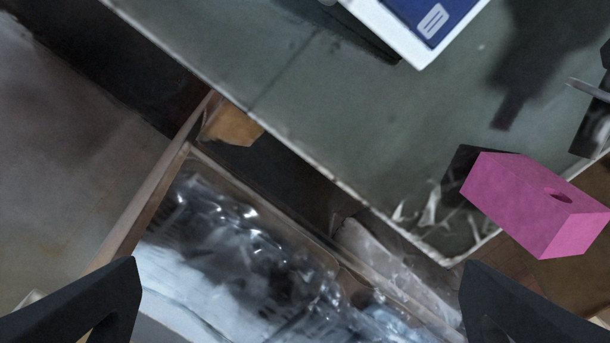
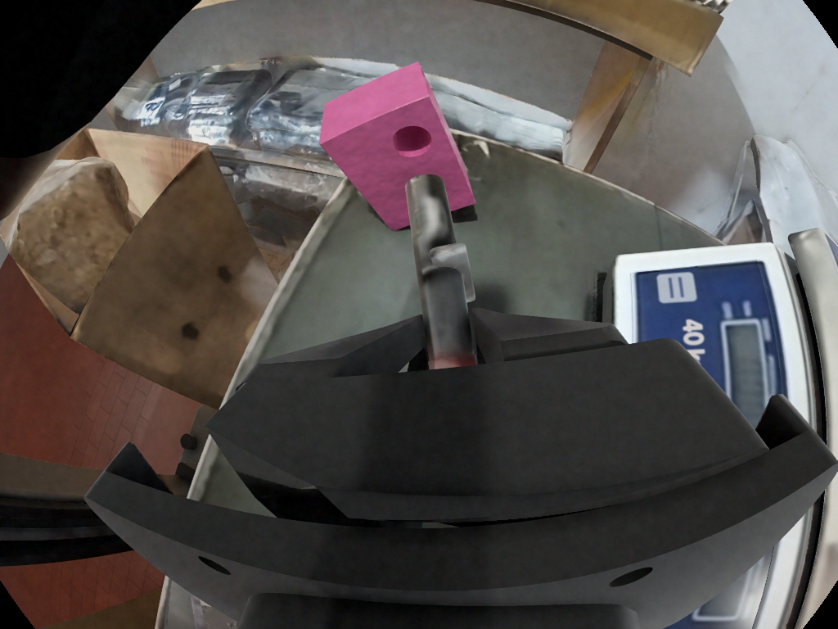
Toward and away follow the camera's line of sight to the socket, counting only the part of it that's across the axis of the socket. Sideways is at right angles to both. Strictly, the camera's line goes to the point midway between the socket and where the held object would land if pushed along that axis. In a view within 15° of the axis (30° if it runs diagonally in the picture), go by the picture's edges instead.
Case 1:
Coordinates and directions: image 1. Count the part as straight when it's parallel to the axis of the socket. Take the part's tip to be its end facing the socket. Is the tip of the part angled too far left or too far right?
Too far right
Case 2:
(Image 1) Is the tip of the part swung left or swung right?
It's swung right.
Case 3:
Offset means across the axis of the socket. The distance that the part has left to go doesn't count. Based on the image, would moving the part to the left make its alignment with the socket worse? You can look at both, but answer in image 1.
Yes
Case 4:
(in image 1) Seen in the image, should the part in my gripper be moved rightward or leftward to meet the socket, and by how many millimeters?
Rightward, 1.6 mm
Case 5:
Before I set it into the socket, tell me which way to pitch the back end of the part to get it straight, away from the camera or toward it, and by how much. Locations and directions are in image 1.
Toward the camera by 6.7°
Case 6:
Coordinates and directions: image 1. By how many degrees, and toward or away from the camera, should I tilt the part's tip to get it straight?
6.7 degrees, away from the camera.
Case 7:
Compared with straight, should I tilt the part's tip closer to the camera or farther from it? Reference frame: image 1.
Farther from the camera.
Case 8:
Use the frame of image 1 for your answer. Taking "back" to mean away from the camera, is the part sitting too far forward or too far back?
too far forward
